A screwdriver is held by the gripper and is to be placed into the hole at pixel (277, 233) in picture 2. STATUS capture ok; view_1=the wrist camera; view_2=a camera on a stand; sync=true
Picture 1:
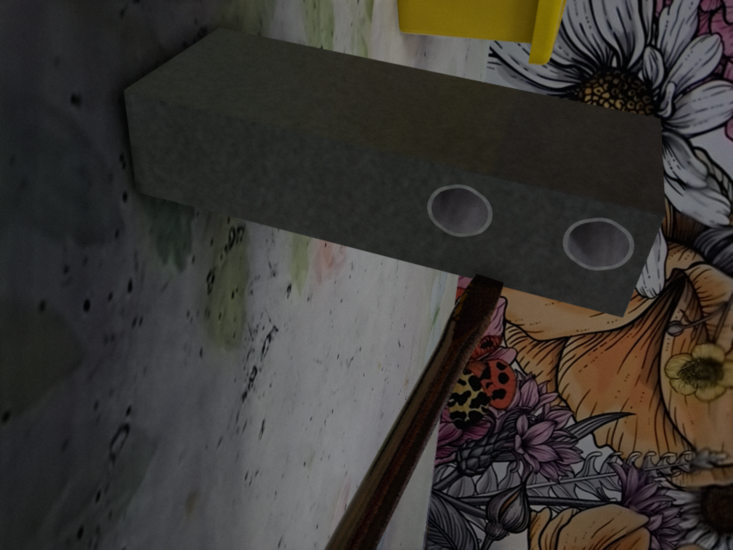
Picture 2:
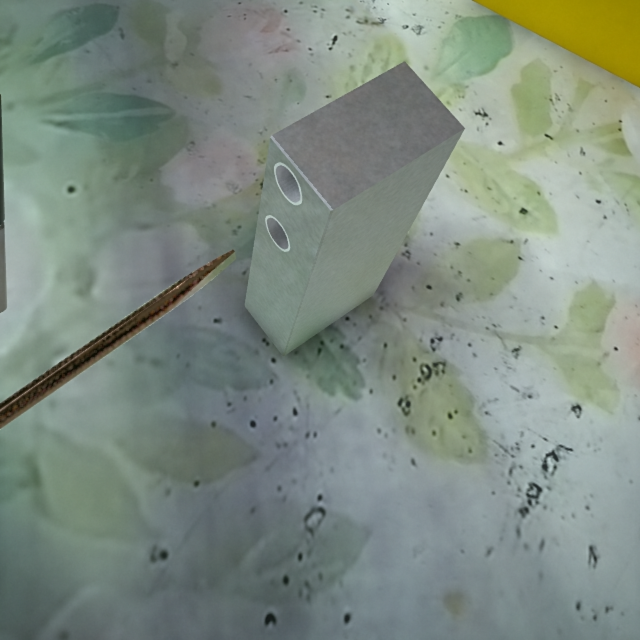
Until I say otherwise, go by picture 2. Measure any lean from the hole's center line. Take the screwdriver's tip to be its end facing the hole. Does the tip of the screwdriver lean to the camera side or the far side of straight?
It leans to the camera side, by 6°.
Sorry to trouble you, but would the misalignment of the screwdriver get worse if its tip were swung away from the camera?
No
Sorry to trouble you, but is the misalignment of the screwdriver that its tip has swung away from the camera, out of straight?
No
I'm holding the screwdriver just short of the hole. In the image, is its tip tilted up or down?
Up
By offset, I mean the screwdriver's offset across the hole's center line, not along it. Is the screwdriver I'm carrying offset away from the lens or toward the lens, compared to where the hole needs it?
It's offset toward the lens.
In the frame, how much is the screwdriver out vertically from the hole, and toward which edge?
1.3 mm, toward the top edge
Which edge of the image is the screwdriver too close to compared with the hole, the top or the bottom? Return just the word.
top
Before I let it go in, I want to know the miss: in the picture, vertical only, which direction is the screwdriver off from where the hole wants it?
Up
